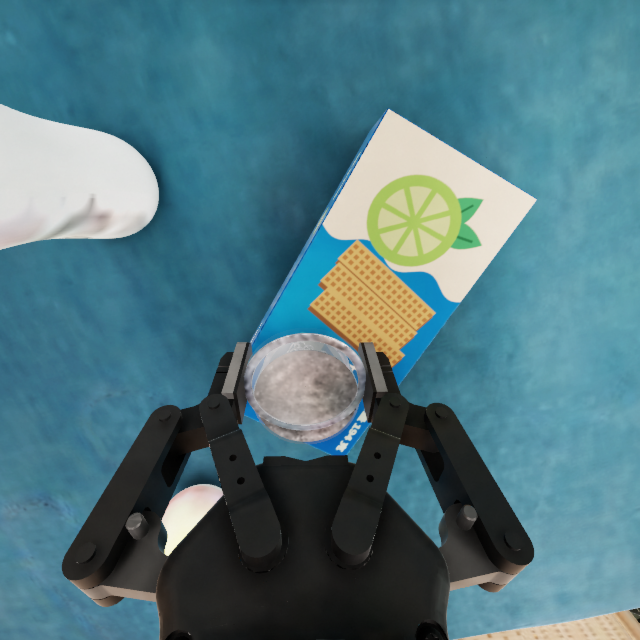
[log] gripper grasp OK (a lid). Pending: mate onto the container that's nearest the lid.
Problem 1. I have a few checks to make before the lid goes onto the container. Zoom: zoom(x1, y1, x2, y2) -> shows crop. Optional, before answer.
zoom(150, 250, 450, 550)
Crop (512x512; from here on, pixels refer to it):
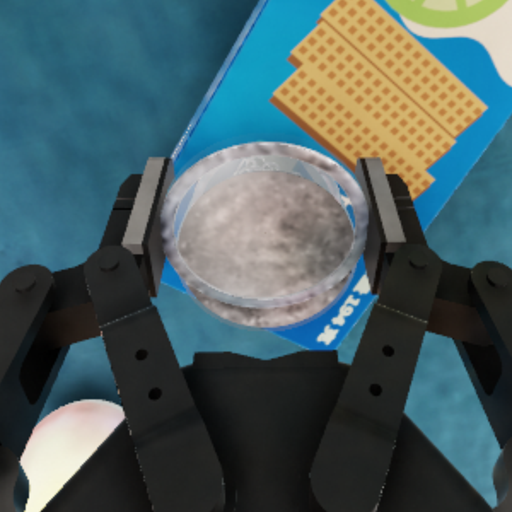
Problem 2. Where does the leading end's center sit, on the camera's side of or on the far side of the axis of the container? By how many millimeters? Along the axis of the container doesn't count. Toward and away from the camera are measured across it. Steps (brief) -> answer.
Leading end at (265, 219), container at (267, 253)
Gap along the axis ≈ 8.0 mm
Pushed straight on, it lands at (265, 207)
Its miss has a component of 45.4 px towards the camera
Scale that way ≈ 2.82 px/mm
Offset = 45.4 / 2.82 = 16.1 mm
=> 16.1 mm to the camera's side
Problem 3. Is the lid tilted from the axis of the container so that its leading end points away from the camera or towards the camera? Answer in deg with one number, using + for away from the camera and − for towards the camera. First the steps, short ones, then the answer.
Leading end at (265, 219)
10 mm back along its center line: (265, 242)
If it were straight, that would be at (265, 236)
The difference has a component of 5.8 px away from the camera
At about 3.14 px/mm, that's 5.8 / 3.14 = 1.8 mm
Its rear end leans asin(1.8 / 10) = 10° that way, so its leading end points towards the camera
=> -10
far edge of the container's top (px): (266, 329)
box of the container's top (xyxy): [175, 168, 357, 329]
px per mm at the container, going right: 3.1
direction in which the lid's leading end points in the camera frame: [-0.06, -0.48, 0.88]
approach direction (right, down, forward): [-0.04, -0.31, 0.95]
